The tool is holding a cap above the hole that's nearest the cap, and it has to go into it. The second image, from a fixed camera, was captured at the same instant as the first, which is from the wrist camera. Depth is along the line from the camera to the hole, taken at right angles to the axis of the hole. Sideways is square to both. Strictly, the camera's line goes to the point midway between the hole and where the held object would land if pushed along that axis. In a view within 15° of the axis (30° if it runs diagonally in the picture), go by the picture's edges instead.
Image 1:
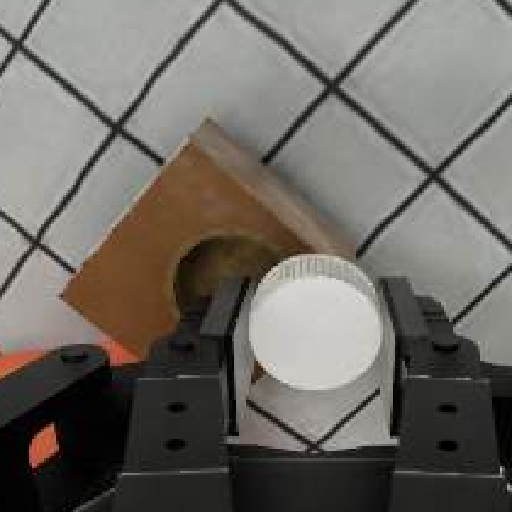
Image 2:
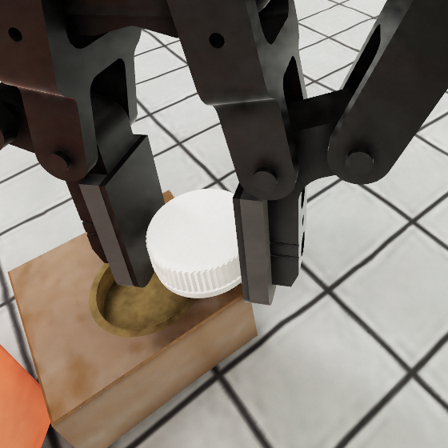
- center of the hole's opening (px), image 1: (232, 291)
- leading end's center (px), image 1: (315, 311)
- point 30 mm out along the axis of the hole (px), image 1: (217, 355)
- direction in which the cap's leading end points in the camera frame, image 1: [0.00, -0.36, 0.93]
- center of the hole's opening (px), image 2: (147, 281)
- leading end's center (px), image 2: (207, 253)
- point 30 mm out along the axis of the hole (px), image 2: (119, 217)
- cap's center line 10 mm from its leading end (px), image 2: (201, 229)
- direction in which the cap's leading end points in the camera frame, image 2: [0.05, 0.79, 0.61]
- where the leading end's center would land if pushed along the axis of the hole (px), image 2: (215, 282)
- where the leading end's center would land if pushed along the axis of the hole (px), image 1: (316, 282)

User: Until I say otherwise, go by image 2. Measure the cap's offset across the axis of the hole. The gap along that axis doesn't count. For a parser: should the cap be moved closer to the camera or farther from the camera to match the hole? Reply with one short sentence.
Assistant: It should be moved farther from the camera.

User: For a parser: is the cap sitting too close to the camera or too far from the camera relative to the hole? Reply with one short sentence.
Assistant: It is too close to the camera.

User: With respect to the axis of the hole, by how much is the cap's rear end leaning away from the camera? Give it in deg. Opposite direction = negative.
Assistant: +1

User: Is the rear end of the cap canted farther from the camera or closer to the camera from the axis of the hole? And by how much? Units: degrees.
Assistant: farther, 1°

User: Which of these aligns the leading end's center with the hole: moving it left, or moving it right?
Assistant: left

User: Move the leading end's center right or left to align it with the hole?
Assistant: left

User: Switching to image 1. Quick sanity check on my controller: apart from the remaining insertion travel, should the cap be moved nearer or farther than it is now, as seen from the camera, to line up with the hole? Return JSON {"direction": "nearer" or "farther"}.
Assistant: {"direction": "farther"}

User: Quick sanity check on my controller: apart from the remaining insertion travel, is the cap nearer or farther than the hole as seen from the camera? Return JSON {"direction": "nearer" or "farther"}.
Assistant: {"direction": "nearer"}
